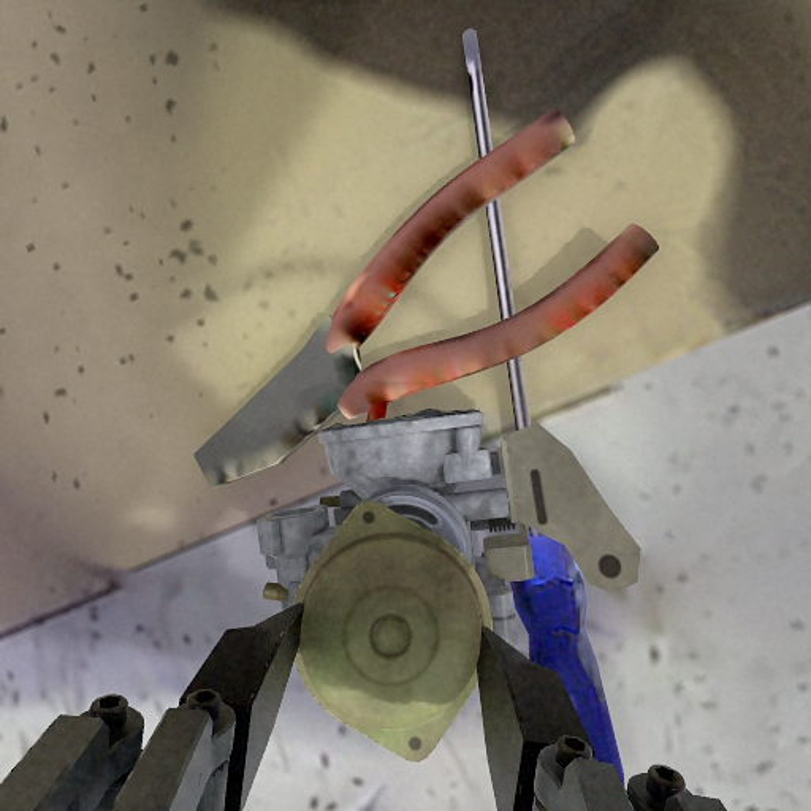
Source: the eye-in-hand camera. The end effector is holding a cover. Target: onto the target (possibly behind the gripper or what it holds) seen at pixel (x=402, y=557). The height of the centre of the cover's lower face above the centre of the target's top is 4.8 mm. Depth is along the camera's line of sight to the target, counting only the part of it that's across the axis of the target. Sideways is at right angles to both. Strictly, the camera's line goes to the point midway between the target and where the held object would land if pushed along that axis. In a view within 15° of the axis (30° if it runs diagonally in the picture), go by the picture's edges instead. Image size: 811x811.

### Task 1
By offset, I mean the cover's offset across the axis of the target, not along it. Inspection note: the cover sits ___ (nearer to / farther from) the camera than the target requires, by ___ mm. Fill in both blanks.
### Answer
Farther from, 16 mm
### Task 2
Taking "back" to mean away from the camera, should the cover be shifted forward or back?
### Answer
forward
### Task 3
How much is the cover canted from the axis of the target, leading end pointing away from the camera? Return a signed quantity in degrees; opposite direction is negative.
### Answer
10
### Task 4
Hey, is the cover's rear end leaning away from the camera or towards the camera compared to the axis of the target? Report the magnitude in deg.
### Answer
10° towards
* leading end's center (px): [391, 626]
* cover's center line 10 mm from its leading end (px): [390, 634]
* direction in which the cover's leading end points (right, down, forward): [-0.01, 0.16, 0.99]
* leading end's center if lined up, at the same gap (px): [400, 562]
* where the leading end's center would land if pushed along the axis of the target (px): [393, 620]
